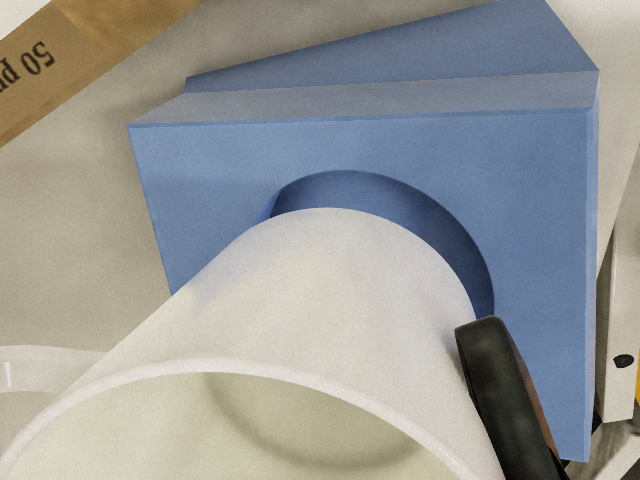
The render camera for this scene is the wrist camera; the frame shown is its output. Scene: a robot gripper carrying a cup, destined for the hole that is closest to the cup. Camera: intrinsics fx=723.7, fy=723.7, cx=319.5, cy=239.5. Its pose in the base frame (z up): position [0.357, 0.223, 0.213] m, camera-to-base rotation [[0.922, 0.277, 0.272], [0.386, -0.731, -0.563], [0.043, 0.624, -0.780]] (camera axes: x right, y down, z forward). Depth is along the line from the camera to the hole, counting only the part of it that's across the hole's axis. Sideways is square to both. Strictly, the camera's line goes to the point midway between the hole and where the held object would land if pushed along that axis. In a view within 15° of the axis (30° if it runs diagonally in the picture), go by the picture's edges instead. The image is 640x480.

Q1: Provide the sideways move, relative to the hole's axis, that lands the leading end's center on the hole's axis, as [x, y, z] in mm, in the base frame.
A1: [-0.8, -4.1, -0.4]
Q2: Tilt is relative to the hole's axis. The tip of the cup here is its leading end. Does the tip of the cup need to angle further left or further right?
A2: Further right
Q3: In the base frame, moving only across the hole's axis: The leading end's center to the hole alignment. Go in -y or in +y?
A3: -y
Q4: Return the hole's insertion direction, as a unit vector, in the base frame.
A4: [0.43, 0.00, -0.90]
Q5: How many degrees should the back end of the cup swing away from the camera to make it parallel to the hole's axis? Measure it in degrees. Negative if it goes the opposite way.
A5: 15
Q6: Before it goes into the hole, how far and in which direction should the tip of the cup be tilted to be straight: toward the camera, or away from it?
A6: 15° toward the camera
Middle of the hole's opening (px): (361, 292)
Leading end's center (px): (332, 344)
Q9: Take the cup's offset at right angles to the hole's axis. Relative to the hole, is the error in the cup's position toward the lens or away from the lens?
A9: Toward the lens
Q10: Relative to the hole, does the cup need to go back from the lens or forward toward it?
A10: Back from the lens, 4.1 mm.
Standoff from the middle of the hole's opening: 28.7 mm
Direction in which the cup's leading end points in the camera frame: [0.16, -0.30, 0.94]
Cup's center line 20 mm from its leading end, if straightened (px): (298, 399)
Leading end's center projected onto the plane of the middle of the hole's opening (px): (370, 282)
